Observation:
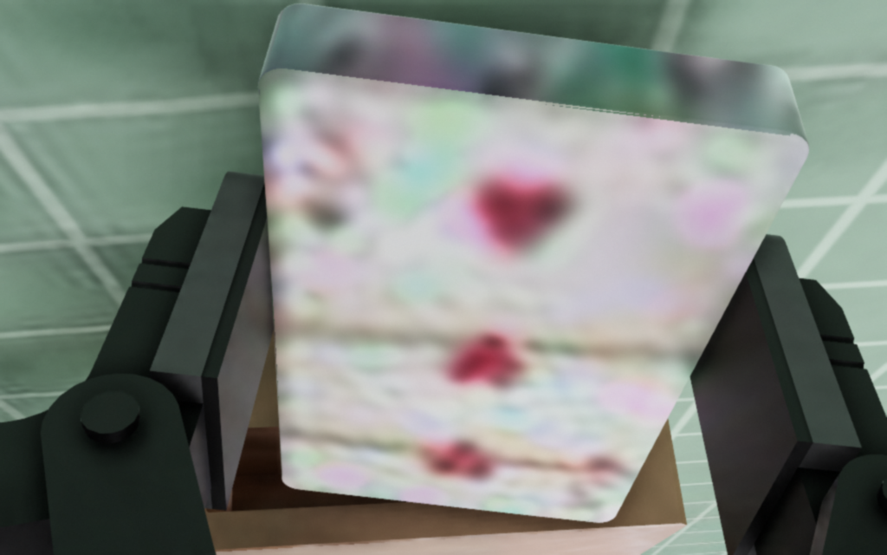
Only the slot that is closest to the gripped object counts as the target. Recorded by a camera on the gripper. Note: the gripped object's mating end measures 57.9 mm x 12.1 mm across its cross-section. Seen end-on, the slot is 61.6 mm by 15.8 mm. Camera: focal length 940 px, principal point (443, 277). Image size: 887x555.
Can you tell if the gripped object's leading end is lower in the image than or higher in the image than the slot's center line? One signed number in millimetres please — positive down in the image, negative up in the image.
6

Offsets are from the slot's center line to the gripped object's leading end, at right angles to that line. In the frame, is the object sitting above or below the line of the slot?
Below

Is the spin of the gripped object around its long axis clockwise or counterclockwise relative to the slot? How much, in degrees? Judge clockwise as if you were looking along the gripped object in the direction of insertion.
Clockwise, 8.8 degrees

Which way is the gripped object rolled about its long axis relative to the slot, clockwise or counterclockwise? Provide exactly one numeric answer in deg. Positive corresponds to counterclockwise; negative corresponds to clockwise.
-8.8

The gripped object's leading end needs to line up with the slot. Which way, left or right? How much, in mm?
Left, 14 mm

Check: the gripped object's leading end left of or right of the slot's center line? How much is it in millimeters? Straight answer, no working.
Right, 14 mm

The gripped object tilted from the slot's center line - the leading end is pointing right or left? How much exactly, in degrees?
Left, 1.6 degrees

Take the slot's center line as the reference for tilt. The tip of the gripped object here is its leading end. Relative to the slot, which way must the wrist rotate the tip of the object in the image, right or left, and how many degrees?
Right, 1.6 degrees

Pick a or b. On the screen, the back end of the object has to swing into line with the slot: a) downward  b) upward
a

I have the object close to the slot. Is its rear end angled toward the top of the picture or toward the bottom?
Top
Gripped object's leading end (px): (451, 476)
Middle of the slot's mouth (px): (371, 462)
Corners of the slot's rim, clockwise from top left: (209, 429), (524, 415), (533, 495), (206, 512)
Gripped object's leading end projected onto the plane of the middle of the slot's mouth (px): (444, 494)
